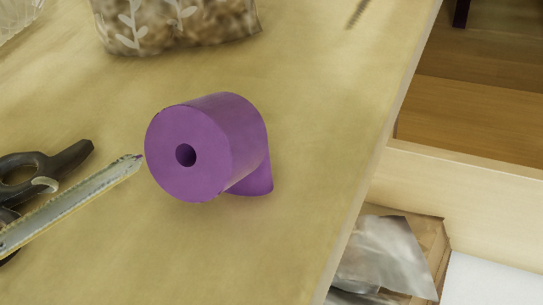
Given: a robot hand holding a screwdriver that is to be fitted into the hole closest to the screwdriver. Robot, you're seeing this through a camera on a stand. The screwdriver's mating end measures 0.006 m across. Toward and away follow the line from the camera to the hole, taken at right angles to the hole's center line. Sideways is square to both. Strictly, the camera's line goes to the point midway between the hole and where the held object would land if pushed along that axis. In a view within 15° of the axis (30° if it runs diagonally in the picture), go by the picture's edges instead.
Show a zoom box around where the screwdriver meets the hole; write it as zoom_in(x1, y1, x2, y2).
zoom_in(50, 40, 220, 210)
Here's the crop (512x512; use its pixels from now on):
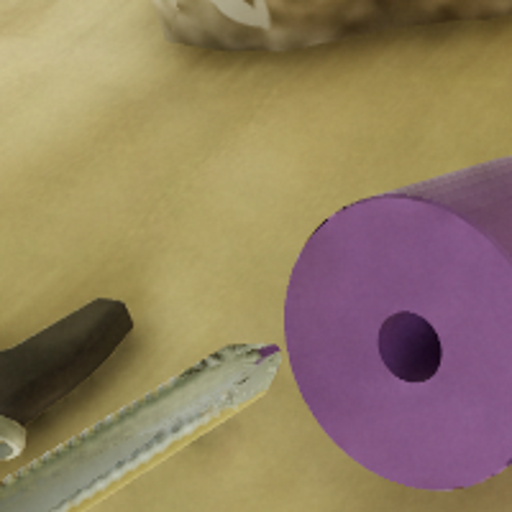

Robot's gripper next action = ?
Swing the screwdriver's back end 7° up in the image and 12° toward the camera, pivoting on its leading end. Shift the screwdriver 5.4 mm down in the image and 0.8 mm toward the camera. Then push it straight in.
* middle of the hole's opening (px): (409, 347)
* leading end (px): (273, 352)
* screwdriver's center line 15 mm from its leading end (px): (160, 423)
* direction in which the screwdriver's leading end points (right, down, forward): [0.49, -0.43, 0.76]
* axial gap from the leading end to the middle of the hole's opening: 19.5 mm
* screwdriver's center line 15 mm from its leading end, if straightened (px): (170, 396)
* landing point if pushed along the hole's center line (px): (383, 306)
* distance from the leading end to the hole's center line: 5.4 mm
